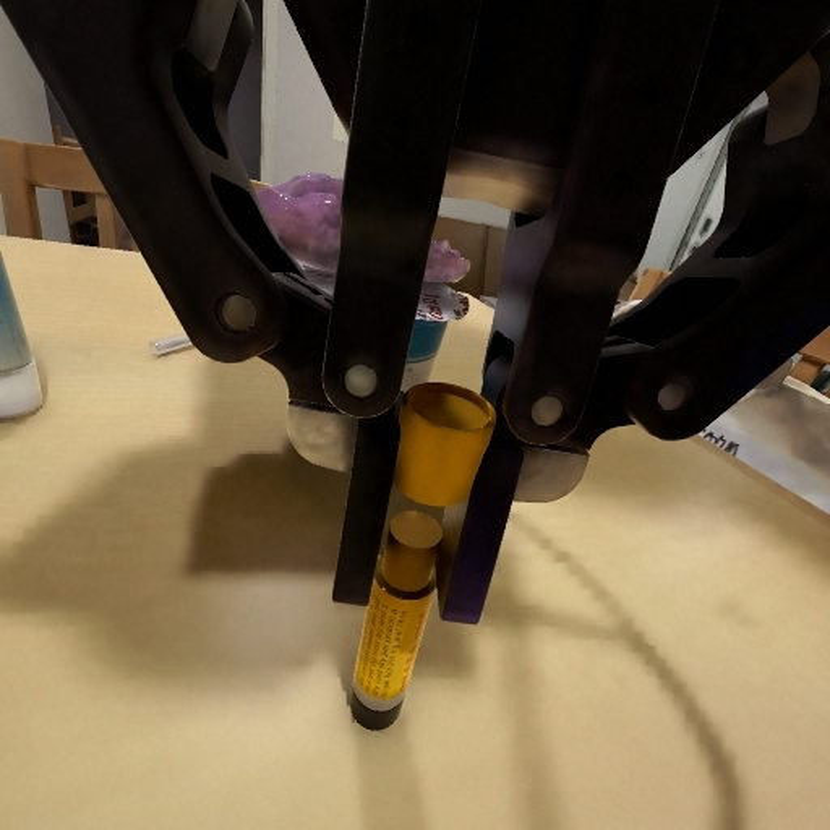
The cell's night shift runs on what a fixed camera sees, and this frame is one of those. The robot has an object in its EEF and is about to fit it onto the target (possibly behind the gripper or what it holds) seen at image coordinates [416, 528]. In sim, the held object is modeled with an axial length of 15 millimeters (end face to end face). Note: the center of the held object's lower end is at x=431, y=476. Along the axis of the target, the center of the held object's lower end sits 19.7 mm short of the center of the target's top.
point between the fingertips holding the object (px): x=406, y=578
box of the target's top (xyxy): [390, 511, 442, 548]
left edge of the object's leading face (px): x=390, y=466
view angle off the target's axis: 49°
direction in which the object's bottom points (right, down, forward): [-0.18, 0.83, 0.52]
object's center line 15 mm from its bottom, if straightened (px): x=449, y=402
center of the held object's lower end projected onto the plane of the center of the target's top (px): x=412, y=557

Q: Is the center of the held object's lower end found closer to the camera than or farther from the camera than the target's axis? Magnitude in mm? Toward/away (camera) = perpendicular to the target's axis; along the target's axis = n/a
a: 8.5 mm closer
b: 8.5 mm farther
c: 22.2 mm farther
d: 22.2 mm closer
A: a

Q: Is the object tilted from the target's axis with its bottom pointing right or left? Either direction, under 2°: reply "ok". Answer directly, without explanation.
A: ok

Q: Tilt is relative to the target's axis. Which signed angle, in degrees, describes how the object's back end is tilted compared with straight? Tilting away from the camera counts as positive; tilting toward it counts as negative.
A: -5°

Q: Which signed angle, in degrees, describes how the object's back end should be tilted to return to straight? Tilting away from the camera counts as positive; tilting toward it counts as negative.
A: +5°
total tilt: 5°
